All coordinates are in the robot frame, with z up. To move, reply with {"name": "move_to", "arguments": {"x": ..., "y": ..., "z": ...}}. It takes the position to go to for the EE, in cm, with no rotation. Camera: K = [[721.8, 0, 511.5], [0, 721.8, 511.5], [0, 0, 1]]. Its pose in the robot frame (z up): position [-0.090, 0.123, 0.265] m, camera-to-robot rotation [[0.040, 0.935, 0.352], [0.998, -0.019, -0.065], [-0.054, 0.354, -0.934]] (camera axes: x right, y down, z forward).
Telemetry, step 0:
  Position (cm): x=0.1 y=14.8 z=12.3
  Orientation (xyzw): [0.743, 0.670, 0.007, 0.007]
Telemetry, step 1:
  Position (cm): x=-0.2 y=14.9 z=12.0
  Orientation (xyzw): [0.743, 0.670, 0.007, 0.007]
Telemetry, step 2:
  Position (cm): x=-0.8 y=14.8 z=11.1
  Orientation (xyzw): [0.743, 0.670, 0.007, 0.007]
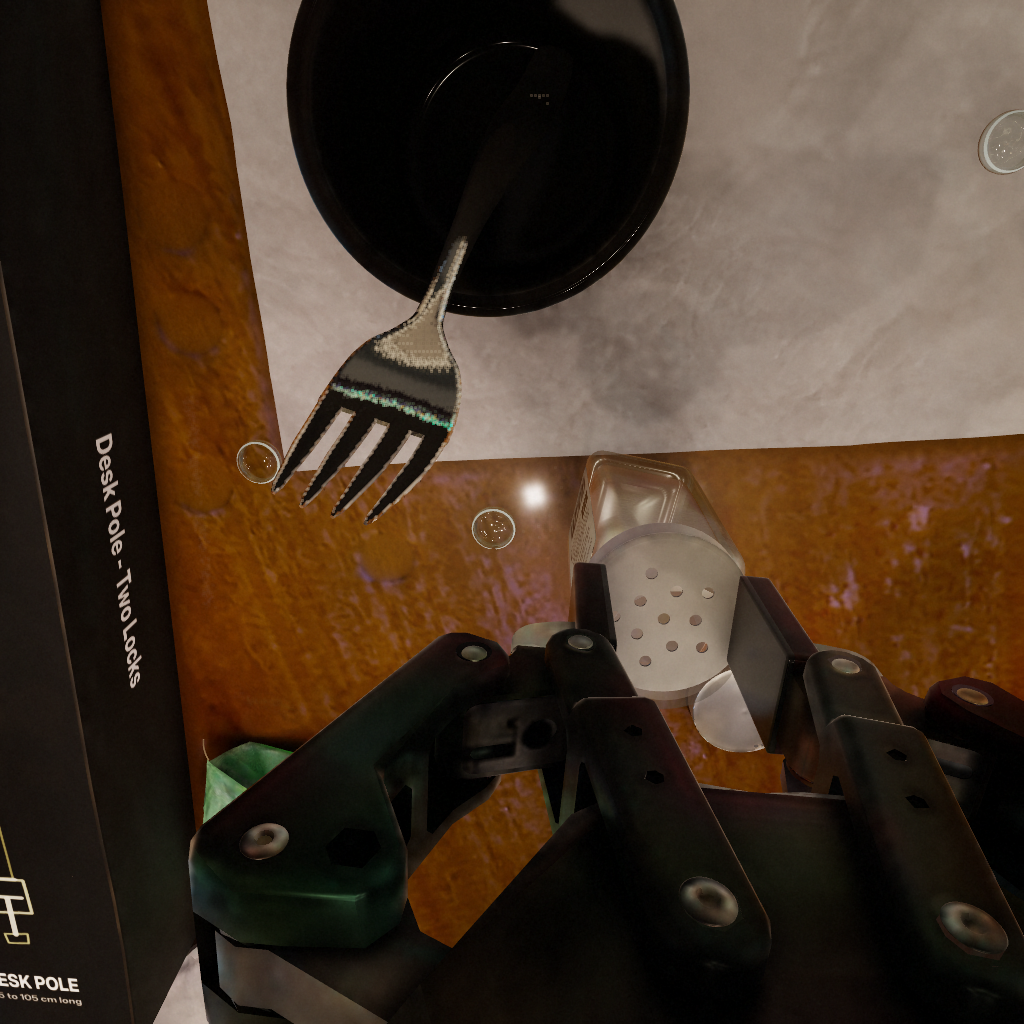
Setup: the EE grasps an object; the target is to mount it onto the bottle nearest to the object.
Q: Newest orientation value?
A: [0.743, 0.670, 0.007, 0.007]
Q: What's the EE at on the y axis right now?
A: 14.8
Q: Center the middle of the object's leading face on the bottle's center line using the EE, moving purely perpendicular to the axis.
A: {"name": "move_to", "arguments": {"x": 0.7, "y": 15.1, "z": 11.1}}
